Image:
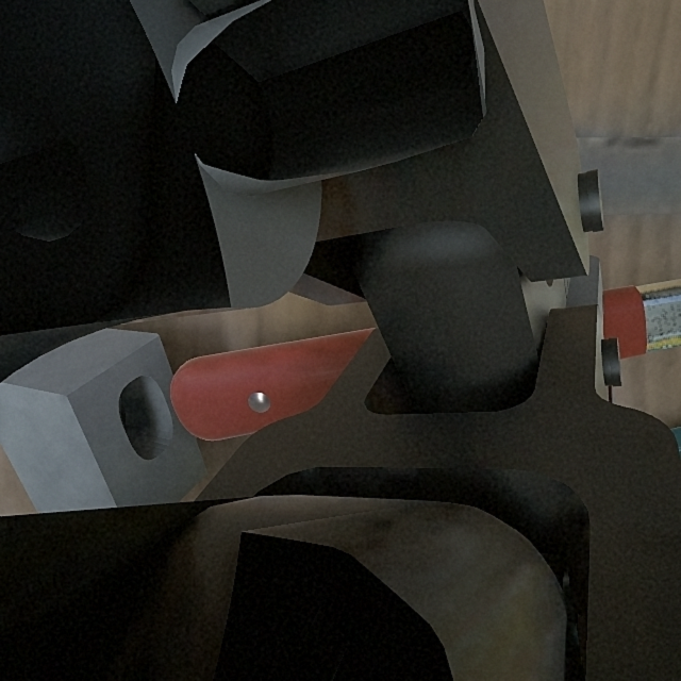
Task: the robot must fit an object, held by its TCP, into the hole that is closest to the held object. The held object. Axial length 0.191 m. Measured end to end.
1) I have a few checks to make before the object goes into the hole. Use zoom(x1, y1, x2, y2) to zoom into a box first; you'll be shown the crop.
zoom(0, 200, 380, 580)
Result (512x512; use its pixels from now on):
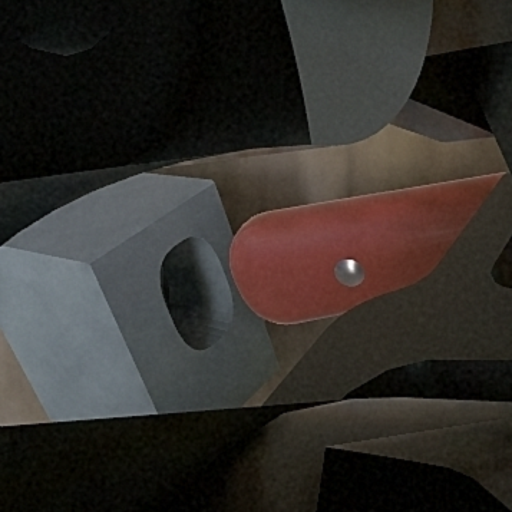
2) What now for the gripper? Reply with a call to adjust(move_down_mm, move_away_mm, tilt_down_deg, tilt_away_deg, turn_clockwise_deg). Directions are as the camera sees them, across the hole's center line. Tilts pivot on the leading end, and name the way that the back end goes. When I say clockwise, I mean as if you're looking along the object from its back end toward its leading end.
adjust(3.9, -0.6, 19, -14, 0)
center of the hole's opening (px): (198, 293)
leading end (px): (239, 275)
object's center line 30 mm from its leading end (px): (432, 241)
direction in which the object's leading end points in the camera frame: [-0.96, 0.18, 0.22]
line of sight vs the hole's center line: 43 degrees
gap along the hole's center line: 6.9 mm
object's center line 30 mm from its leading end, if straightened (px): (406, 306)
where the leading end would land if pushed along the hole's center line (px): (207, 269)
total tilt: 23 degrees
